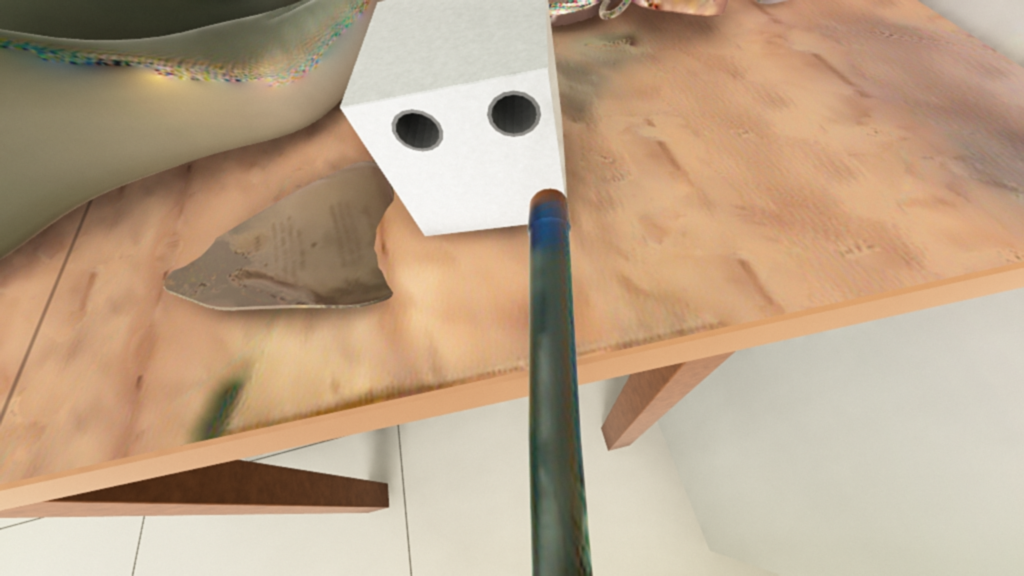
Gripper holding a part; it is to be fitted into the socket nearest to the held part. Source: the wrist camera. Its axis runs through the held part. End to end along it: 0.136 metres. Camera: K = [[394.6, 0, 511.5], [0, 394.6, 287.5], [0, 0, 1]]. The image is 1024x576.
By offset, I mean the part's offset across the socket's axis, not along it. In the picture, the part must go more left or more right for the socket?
More left
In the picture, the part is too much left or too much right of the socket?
Too much right
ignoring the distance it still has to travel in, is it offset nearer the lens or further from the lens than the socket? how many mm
nearer the lens, 3 mm
